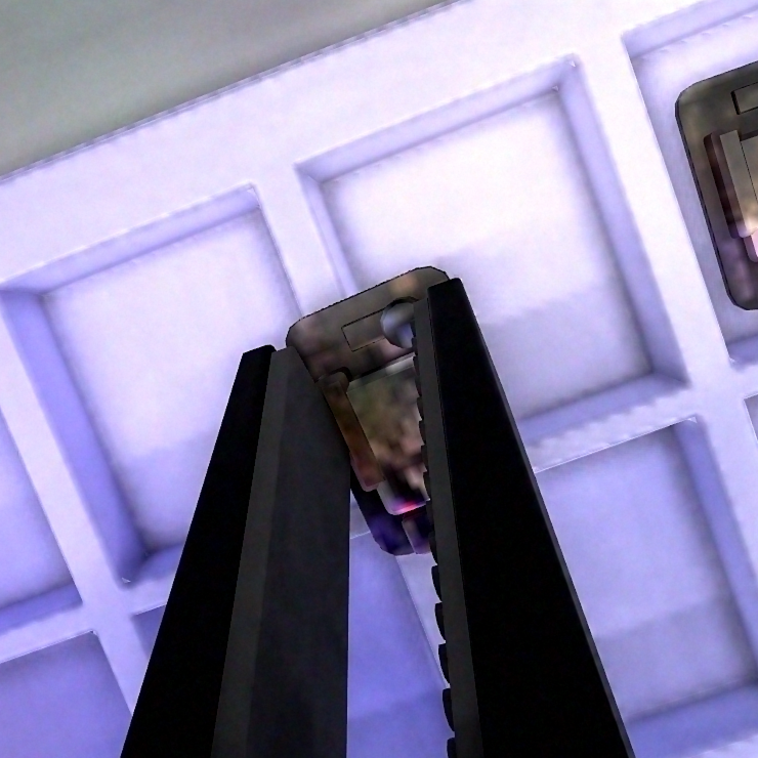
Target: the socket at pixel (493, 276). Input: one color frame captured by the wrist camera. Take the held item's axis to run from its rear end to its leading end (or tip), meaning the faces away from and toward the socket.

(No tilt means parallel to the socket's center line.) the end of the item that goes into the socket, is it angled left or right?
right

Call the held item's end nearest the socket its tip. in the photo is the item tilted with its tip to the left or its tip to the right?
right

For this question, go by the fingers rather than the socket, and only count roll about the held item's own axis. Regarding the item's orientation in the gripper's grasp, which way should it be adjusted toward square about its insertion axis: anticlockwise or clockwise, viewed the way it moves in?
Clockwise

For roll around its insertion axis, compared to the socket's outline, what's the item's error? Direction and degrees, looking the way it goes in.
Counterclockwise 3°

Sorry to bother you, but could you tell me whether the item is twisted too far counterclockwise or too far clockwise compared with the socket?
Counterclockwise

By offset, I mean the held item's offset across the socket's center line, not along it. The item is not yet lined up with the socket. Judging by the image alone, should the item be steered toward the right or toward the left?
Toward the right

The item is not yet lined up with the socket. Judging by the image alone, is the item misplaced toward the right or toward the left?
Toward the left

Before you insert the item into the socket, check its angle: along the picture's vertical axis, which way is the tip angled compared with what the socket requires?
Up

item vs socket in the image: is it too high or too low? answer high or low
low

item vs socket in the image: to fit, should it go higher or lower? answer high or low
high
